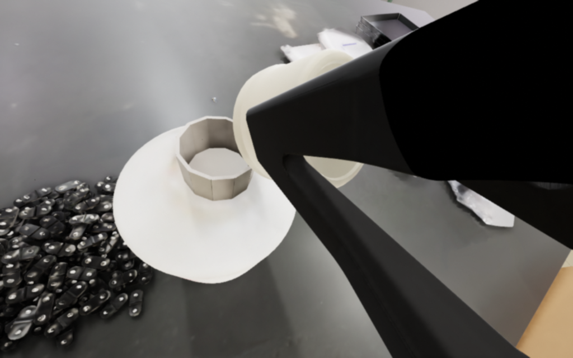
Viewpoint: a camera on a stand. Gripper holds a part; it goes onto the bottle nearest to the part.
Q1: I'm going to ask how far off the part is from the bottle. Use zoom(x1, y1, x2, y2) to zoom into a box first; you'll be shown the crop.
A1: zoom(150, 20, 430, 300)
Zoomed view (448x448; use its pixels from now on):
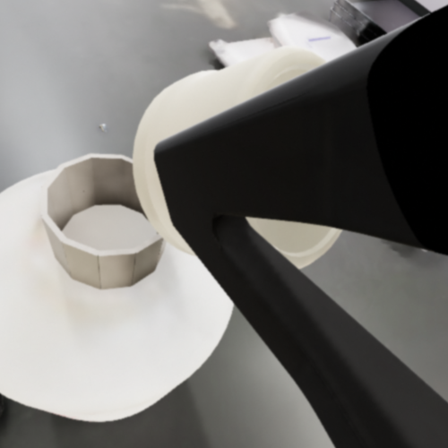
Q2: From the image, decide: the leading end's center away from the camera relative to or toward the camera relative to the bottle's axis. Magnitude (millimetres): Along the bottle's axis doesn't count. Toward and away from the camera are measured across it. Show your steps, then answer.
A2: Leading end at (214, 173), bottle at (111, 200)
Gap along the axis ≈ 15.9 mm
Pushed straight on, it lands at (198, 213)
Its miss has a component of 5.7 px away from the camera
Scale that way ≈ 3.03 px/mm
Offset = 5.7 / 3.03 = 1.9 mm
=> away, 1.9 mm
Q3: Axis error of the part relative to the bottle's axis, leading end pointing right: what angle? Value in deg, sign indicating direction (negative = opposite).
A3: -29
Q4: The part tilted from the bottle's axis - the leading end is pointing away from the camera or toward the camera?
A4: away
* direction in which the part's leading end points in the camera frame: [-0.64, -0.17, 0.75]
